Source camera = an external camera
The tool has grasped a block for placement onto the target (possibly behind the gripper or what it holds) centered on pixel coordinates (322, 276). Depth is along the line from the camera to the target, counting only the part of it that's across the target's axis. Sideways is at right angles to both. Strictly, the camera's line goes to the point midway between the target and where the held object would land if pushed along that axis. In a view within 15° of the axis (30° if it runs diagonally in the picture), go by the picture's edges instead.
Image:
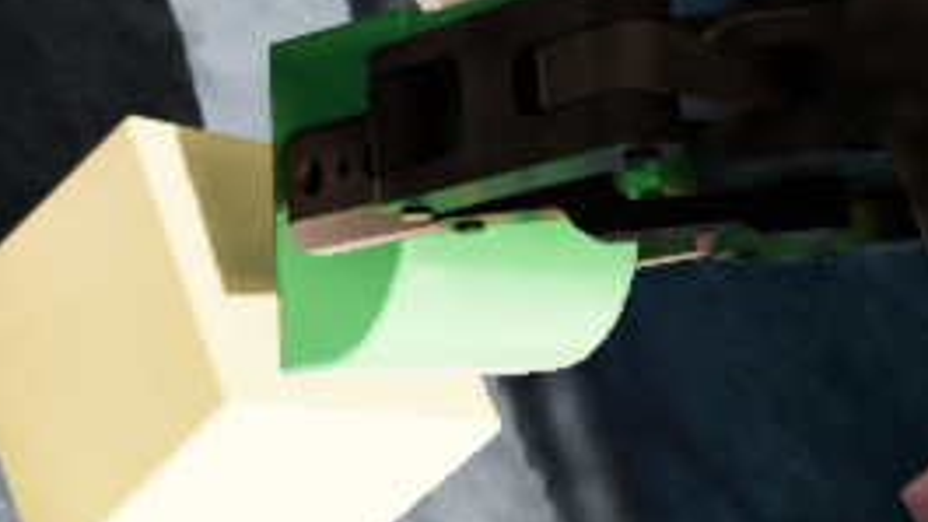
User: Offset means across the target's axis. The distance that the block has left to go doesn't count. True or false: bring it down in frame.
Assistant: False
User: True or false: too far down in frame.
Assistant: True
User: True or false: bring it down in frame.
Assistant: False
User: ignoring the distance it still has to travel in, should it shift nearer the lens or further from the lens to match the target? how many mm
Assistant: further from the lens, 2.0 mm
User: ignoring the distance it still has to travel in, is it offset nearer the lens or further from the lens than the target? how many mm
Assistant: nearer the lens, 2.0 mm
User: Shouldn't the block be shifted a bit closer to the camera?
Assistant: No
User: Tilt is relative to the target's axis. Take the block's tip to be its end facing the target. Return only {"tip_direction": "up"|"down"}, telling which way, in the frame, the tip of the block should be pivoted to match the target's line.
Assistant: {"tip_direction": "down"}
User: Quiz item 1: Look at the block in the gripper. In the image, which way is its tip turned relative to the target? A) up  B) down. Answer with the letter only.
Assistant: A
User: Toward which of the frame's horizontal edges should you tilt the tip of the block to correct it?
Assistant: Toward the bottom edge
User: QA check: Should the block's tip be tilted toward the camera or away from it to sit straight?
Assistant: The tip should be tilted 17° toward the camera.
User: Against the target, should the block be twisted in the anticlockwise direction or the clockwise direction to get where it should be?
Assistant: clockwise
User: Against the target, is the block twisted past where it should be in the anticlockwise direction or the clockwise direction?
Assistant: anticlockwise
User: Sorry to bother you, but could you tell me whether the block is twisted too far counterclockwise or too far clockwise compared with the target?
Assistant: Counterclockwise
